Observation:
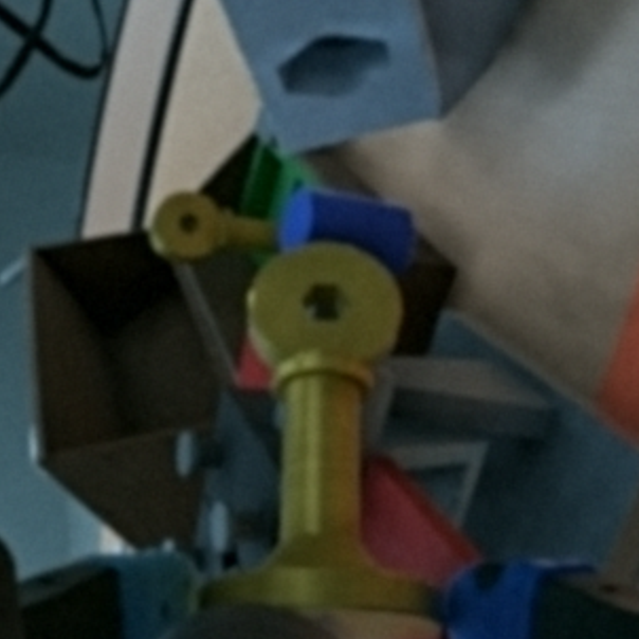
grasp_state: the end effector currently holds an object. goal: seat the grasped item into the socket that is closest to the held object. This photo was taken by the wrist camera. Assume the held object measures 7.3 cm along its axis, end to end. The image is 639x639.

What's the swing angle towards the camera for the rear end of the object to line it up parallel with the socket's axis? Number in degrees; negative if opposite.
13.2
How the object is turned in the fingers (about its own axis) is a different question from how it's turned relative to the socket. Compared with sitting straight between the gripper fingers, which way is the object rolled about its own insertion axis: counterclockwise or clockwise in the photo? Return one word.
clockwise
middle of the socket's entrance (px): (334, 66)
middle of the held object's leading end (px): (326, 252)
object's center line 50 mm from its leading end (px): (320, 496)
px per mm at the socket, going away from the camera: 3.2
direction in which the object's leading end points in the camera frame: [-0.04, -0.94, 0.33]
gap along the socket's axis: 76.1 mm
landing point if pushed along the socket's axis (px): (332, 66)
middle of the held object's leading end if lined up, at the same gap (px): (328, 252)
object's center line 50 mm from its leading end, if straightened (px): (324, 465)
